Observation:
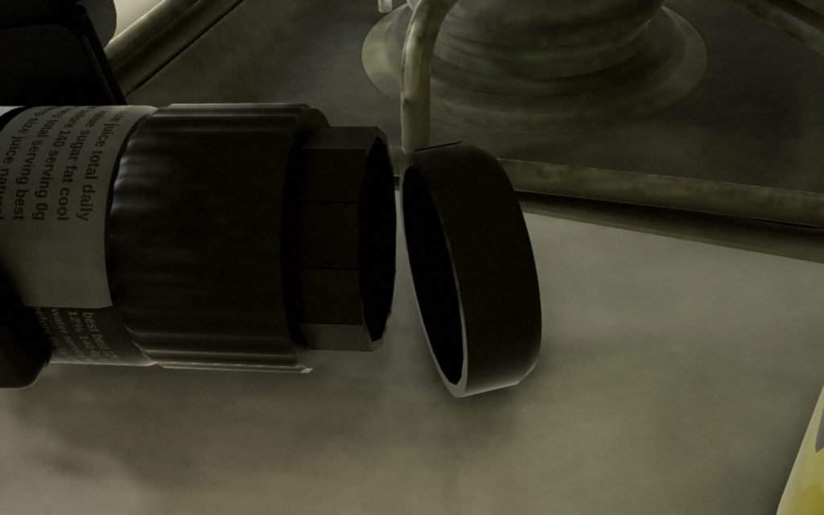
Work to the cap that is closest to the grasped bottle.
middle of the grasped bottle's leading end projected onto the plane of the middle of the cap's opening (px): [428, 230]
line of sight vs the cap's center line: 79°
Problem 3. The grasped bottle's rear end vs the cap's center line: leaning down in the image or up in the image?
up
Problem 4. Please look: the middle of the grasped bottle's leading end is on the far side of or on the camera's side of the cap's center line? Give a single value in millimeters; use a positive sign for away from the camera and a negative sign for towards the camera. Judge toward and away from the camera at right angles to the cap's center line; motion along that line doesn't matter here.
-6
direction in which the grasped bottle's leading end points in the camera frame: [0.99, 0.02, -0.14]
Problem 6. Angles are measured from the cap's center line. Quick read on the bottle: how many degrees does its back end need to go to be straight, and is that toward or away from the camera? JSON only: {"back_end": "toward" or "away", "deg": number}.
{"back_end": "toward", "deg": 18}
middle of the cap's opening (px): [430, 275]
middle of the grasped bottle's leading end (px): [379, 239]
